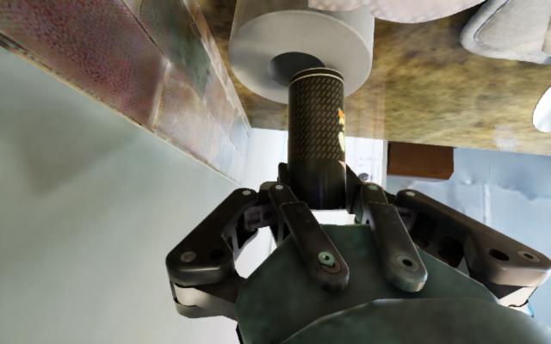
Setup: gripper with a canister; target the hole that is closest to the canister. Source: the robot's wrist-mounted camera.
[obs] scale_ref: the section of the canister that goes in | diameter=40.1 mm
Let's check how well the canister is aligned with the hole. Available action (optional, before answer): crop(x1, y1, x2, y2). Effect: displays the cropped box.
crop(180, 40, 410, 270)
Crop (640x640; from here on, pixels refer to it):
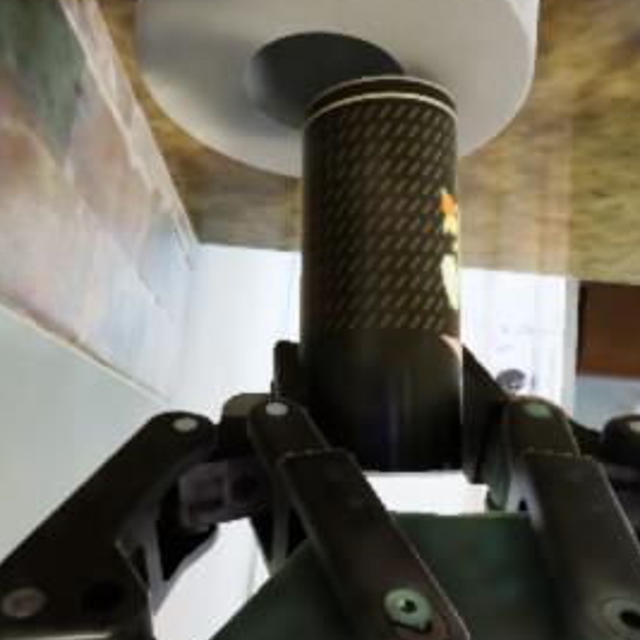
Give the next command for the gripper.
Swing the canister's rear end 7° to the left and 4° toward the viewer, pivoting on its leading end. Move the canister 14 mm to the left and 6 mm toward the viewer. Then guide it straight in.
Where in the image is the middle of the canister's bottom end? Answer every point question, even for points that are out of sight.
x=377, y=117
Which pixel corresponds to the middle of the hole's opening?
x=325, y=90
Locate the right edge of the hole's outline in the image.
x=408, y=96
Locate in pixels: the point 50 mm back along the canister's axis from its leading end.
x=380, y=305
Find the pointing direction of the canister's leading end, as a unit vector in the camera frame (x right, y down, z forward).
[0.01, -0.99, 0.11]
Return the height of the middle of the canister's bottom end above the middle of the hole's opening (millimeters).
3 mm
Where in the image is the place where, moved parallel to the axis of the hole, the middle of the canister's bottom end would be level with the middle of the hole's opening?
x=378, y=107
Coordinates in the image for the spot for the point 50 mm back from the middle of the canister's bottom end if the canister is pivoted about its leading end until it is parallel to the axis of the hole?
x=358, y=301
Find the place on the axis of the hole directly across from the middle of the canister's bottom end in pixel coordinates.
x=324, y=100
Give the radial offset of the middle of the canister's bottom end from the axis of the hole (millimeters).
15 mm
